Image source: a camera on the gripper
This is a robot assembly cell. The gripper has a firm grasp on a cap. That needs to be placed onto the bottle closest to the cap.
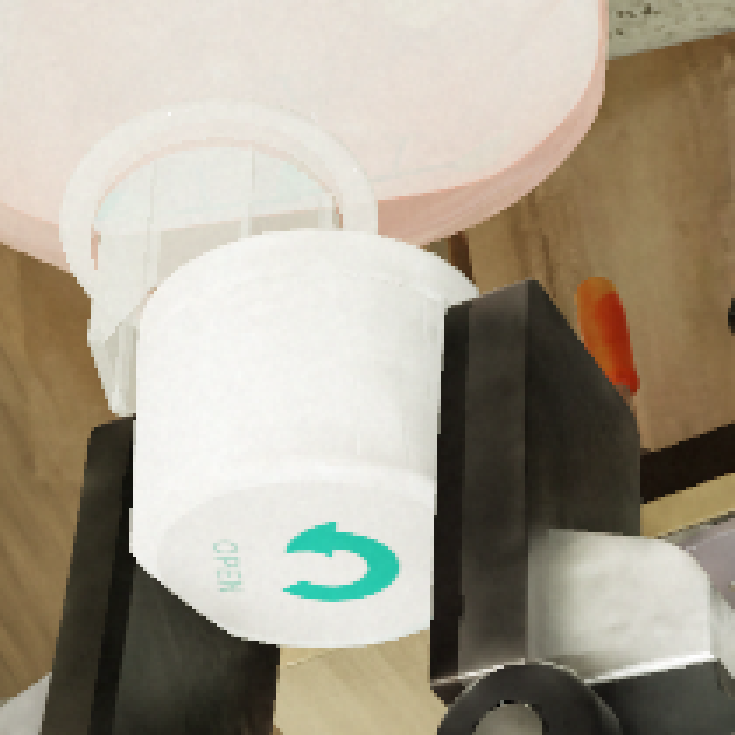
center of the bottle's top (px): (221, 361)
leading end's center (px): (314, 339)
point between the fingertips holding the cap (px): (359, 413)
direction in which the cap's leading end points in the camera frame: [0.06, -0.80, 0.59]
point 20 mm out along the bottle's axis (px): (213, 519)
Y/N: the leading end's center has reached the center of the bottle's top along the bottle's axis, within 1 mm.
no
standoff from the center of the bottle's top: 8.1 mm
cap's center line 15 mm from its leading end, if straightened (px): (314, 463)
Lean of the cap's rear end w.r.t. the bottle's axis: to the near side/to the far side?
far side
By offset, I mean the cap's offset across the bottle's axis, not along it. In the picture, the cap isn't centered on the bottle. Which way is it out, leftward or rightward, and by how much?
Rightward, 8.4 mm
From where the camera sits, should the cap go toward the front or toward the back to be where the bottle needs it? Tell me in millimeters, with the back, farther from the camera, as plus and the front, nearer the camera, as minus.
+10.7 mm
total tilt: 10.0 degrees
